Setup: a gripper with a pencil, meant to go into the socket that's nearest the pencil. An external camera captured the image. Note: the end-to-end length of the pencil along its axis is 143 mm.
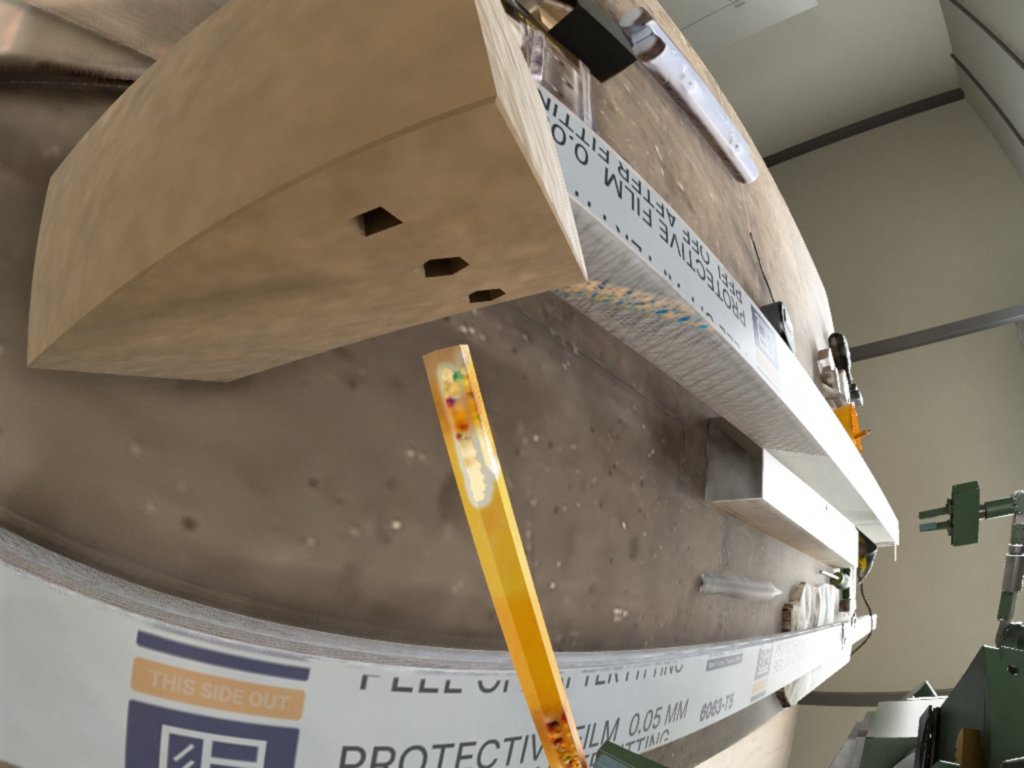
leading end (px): (445,350)
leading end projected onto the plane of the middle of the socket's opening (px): (433,270)
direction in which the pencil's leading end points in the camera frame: [-0.26, -0.97, 0.00]

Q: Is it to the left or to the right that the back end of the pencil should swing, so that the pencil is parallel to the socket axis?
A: left
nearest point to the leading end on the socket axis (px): (454,347)

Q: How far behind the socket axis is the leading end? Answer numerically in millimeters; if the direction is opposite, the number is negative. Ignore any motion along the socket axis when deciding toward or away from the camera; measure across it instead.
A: 0.7

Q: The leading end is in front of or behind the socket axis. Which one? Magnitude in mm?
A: 0.7 mm behind

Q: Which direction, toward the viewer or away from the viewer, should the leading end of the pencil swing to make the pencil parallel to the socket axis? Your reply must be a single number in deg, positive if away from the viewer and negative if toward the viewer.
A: 5
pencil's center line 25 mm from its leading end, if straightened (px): (470,495)
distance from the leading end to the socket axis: 1.8 mm
